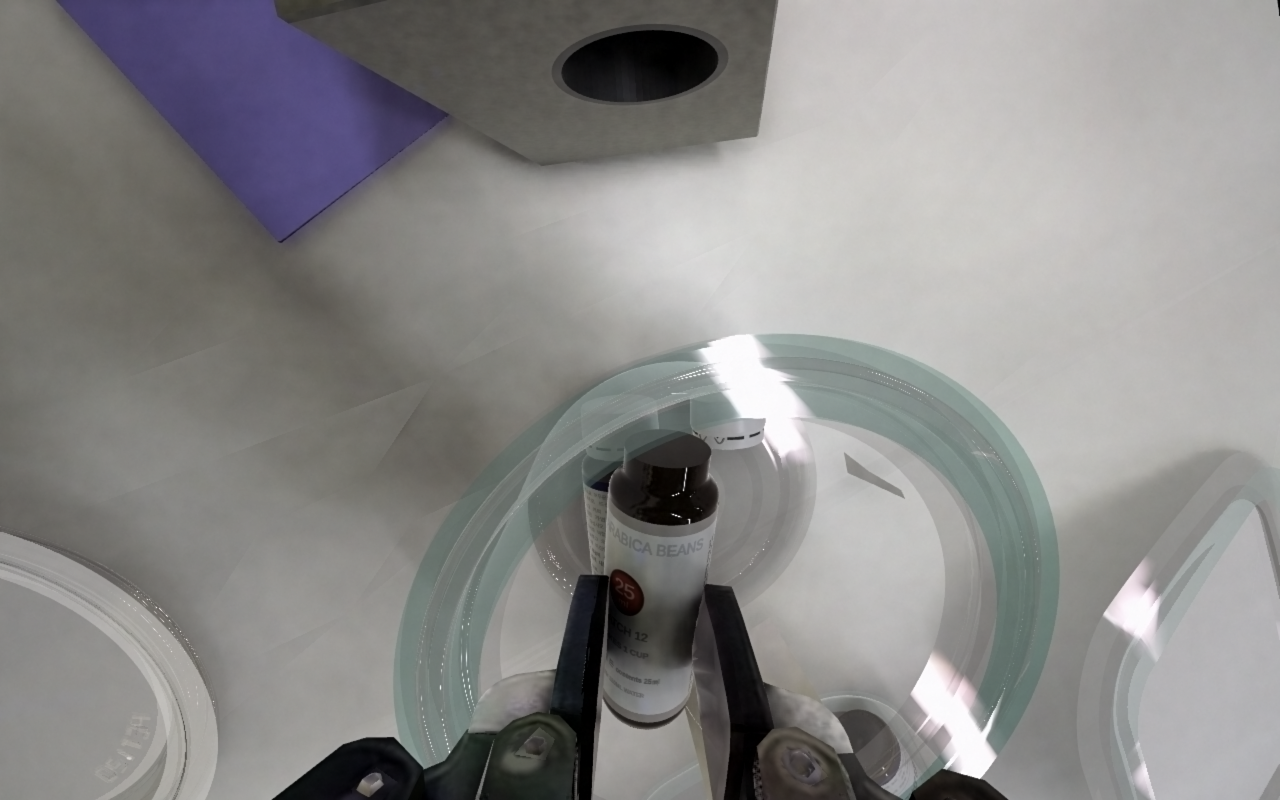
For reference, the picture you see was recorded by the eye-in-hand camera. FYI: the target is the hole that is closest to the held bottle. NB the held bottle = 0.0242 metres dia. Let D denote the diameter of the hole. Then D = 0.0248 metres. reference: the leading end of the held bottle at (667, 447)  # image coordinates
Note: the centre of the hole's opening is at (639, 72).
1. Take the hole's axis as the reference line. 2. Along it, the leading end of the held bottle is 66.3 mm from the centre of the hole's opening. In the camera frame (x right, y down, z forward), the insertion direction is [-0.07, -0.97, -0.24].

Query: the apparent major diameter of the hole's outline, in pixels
157 px
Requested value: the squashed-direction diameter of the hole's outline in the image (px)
70 px
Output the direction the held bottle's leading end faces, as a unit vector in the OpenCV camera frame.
[0.07, -0.94, -0.35]
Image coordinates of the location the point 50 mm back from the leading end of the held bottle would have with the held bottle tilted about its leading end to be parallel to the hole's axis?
(680, 646)
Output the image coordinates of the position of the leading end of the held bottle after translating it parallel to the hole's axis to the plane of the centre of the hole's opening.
(645, 90)
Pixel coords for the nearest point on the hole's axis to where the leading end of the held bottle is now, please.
(664, 460)
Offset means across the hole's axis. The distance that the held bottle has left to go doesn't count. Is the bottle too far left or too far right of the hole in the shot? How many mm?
Right, 0.8 mm
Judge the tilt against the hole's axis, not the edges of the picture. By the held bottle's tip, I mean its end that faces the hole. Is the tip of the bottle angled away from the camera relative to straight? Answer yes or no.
no
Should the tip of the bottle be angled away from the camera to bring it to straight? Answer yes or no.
yes
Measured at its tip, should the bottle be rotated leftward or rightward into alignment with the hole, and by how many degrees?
Leftward, 8.3°
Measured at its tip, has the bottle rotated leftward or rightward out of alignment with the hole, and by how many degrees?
Rightward, 8.3°
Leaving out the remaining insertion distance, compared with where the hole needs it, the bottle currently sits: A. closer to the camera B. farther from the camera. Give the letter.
B
